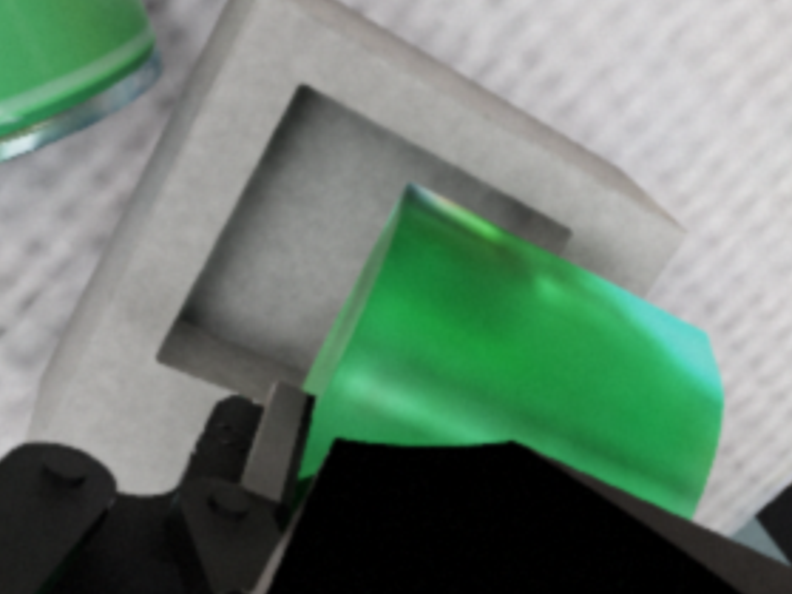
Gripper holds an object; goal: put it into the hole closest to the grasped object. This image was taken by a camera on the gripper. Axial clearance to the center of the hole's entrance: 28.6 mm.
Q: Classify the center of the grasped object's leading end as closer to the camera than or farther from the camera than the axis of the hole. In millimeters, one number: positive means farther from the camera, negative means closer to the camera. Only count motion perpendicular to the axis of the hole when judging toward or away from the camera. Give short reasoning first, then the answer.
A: Leading end at (484, 391), hole at (369, 294)
Gap along the axis ≈ 28.6 mm
Pushed straight in, it lands at (455, 327)
Its miss has a component of 62.2 px farther from the camera
Scale that way ≈ 4.33 px/mm
Offset = 62.2 / 4.33 = 14.4 mm
Answer: 14.4

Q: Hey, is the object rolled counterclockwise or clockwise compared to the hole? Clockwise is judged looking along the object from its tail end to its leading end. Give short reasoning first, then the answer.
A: Across its leading end, its midline runs from (334, 322) to (623, 455)
Matched to the hole, that would run from (340, 313) to (617, 463)
So it's rolled about 4° counterclockwise
Answer: counterclockwise

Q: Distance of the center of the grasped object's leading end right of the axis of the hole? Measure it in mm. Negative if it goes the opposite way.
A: 13.9

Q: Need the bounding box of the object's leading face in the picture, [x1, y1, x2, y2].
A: [270, 180, 710, 562]

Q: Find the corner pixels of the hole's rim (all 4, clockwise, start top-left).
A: (300, 81), (574, 231), (425, 466), (153, 360)

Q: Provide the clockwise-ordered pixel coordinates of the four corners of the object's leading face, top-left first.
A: (408, 180), (710, 334), (546, 562), (270, 446)

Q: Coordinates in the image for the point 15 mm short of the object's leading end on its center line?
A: (483, 434)

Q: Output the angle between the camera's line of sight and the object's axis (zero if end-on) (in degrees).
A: 31°
